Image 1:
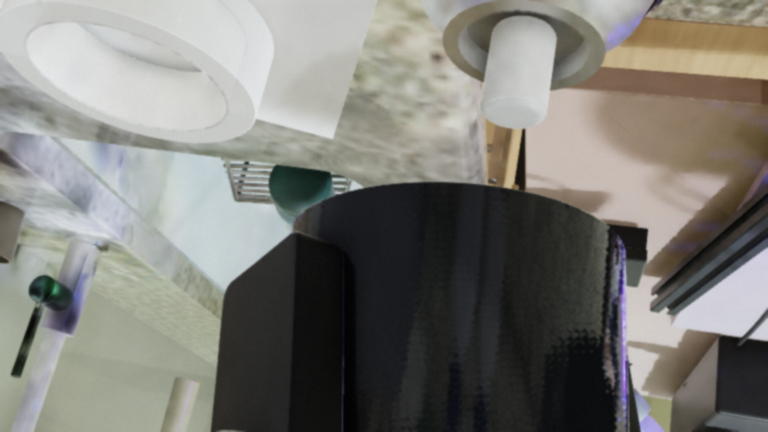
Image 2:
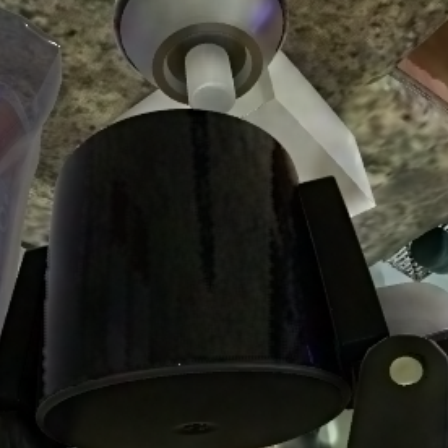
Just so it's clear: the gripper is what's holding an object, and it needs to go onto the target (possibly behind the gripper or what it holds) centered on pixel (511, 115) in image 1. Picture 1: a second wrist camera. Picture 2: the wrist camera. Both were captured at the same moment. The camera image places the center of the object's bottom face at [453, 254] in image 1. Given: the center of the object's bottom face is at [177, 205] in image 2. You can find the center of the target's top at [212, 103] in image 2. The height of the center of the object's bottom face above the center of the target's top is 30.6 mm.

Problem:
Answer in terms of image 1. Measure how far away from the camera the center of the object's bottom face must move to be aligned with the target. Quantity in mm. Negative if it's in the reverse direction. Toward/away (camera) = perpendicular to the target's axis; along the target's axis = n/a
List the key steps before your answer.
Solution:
Image 1: leading end at [453, 254], target at [511, 115]
Image 2: leading end at [177, 205], target at [212, 103]
Let g be the gap along the axis, d the offset away from image 1's camera, and s the offset to the right in image 1
s ≈ -5.7 mm
In image 1 it looks 22.8 mm out along the axis: 0.87 g + 0.48 d + 0.01 s = 22.8
In image 2 it looks -9.8 mm across the axis (right is positive): 0.74 d + 0.68 s = -9.8
Solving: g = 30.7 mm, d = -8.0 mm
=> 8.0

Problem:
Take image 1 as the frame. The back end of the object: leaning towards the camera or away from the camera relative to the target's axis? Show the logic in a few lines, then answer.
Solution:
Leading end at [453, 254]
20 mm back along its center line: [445, 381]
If it were straight, that would be at [431, 380]
The difference has a component of 1.0 px towards the camera
At about 1.16 px/mm, that's 1.0 / 1.16 = 0.9 mm
Its back end leans asin(0.9 / 20) = 3° that way, so its leading end points away from the camera
=> towards

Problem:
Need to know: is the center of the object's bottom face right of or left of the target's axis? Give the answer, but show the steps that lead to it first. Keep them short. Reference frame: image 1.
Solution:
Leading end at [453, 254], target at [511, 115]
Gap along the axis ≈ 30.6 mm
Pushed straight on, it lands at [482, 88]
Its miss has a component of 32.8 px left
Scale that way ≈ 5.74 px/mm
Offset = 32.8 / 5.74 = 5.7 mm
=> left

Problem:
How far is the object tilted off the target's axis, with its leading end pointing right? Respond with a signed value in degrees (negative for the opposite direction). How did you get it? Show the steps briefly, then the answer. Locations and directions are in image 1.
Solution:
Leading end at [453, 254]
20 mm back along its center line: [445, 381]
If it were straight, that would be at [431, 380]
The difference has a component of 14.4 px right
At about 6.77 px/mm, that's 14.4 / 6.77 = 2.1 mm
Its back end leans asin(2.1 / 20) = 6° that way, so its leading end points left
=> -6

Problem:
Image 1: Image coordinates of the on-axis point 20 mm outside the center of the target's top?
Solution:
[495, 217]

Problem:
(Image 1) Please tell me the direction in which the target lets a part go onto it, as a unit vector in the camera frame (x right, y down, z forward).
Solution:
[0.19, -0.92, 0.35]

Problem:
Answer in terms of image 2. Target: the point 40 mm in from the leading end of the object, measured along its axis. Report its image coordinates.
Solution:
[192, 385]

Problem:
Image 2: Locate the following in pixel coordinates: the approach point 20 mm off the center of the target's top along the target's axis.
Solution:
[219, 165]

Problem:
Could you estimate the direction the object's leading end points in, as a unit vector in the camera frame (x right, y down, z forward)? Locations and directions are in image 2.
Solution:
[-0.06, -0.77, 0.64]

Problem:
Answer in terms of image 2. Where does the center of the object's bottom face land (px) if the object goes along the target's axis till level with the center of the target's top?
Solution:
[172, 104]
